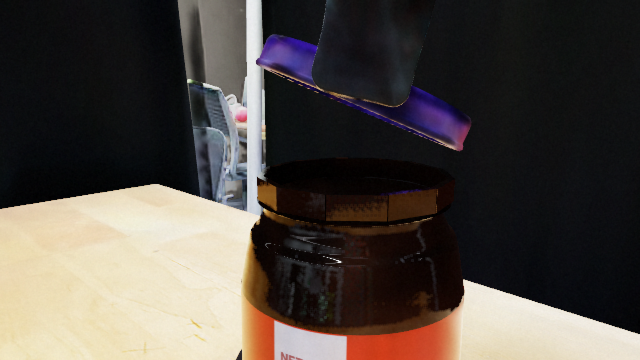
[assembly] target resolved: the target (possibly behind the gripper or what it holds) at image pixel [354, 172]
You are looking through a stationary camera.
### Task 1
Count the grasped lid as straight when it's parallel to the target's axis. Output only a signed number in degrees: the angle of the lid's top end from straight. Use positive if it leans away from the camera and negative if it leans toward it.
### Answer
4
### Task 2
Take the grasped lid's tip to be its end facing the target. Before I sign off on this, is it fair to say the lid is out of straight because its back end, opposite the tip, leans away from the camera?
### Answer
Yes
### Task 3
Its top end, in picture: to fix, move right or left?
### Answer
left
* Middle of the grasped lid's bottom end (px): [357, 108]
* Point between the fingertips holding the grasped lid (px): [355, 126]
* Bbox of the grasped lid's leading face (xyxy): [254, 63, 461, 151]
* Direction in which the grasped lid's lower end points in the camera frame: [-0.39, 0.91, 0.15]
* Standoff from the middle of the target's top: 20.0 mm
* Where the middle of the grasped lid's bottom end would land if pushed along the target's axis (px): [356, 172]
